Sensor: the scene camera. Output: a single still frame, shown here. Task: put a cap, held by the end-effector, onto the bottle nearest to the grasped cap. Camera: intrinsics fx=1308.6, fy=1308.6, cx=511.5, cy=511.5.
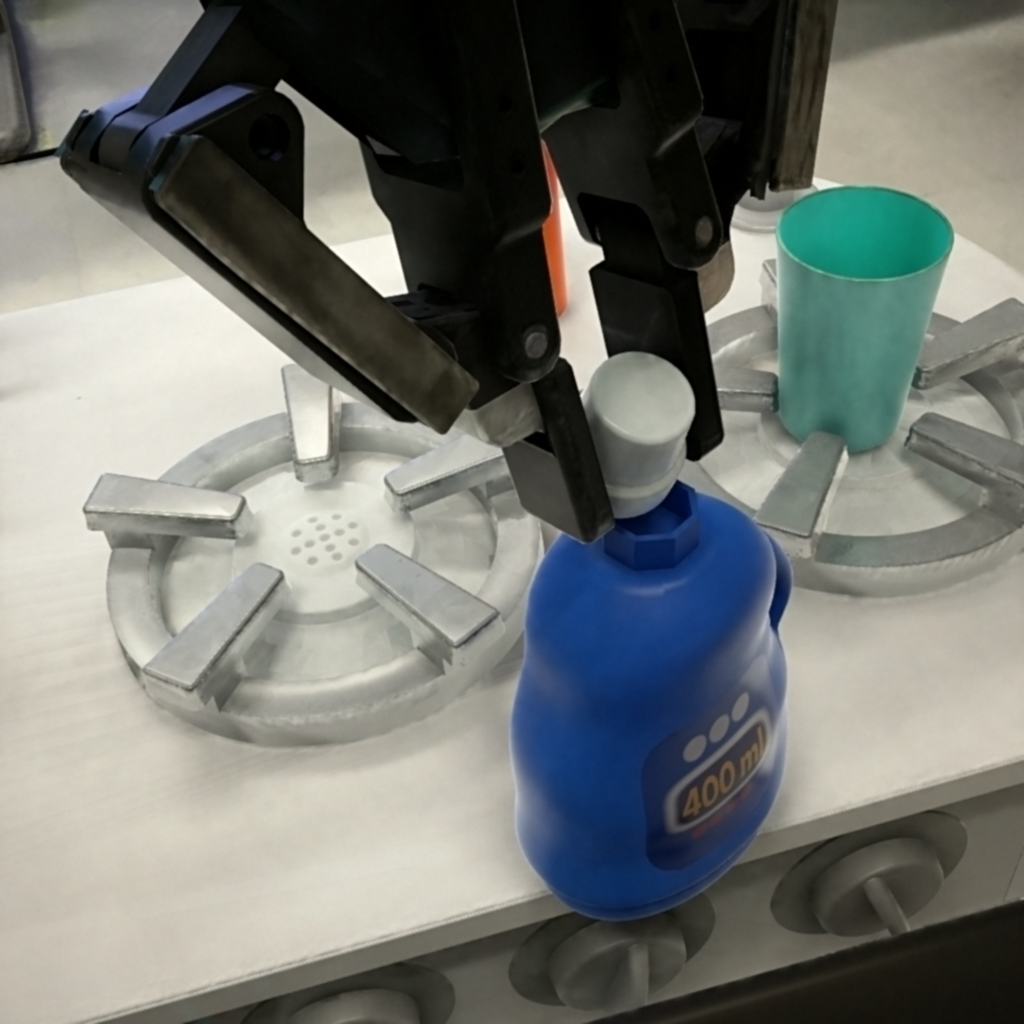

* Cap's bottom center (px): (610, 461)
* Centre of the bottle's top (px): (649, 505)
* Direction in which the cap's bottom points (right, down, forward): [-0.19, 0.46, 0.87]
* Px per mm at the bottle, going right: 5.2
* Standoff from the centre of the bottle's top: 7.8 mm
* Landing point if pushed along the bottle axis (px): (611, 490)
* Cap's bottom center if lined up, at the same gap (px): (649, 476)
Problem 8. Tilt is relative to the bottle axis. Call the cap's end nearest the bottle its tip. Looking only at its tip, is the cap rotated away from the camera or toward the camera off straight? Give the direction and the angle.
Away from the camera, 17°
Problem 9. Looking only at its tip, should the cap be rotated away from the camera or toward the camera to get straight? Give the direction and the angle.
Toward the camera, 17°
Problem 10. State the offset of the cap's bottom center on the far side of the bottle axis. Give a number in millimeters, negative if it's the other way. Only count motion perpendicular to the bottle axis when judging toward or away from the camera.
4.4
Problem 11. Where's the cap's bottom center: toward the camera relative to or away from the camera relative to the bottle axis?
Away
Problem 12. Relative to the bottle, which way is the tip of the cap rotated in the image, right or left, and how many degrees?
Left, 16 degrees
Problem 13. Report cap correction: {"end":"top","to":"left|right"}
{"end":"top","to":"left"}
